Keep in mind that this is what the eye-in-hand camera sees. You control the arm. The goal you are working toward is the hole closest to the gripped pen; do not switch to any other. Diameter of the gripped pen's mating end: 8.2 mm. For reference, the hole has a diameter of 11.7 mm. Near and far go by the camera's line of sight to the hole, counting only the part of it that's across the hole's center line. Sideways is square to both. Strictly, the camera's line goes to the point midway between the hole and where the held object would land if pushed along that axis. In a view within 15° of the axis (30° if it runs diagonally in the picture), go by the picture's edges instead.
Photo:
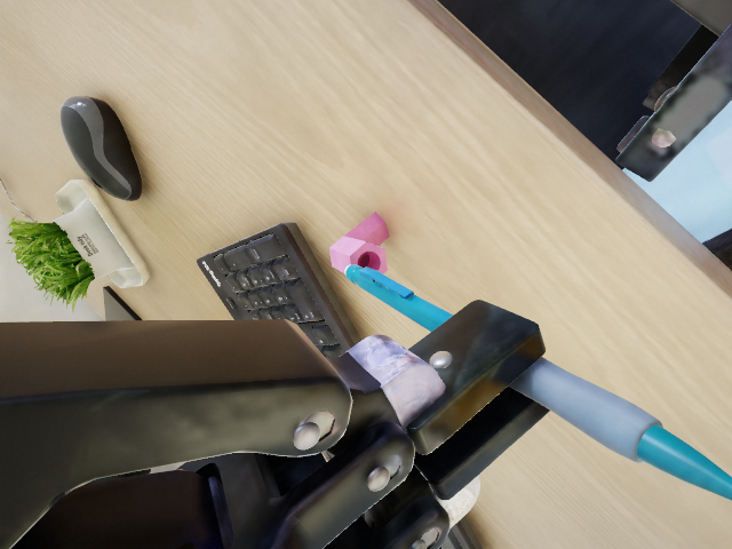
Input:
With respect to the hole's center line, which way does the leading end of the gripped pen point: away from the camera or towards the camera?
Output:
Towards
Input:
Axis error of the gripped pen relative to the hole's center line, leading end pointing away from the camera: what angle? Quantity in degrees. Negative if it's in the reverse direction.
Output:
-7
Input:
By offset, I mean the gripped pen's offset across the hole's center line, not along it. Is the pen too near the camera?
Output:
Yes
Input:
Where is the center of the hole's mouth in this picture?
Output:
(369, 263)
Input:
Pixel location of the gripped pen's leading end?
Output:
(350, 271)
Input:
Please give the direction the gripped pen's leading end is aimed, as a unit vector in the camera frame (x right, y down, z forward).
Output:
[-0.43, -0.23, 0.87]
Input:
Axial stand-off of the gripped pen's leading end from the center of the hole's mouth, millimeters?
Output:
1 mm
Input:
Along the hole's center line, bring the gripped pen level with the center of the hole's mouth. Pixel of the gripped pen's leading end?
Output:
(349, 270)
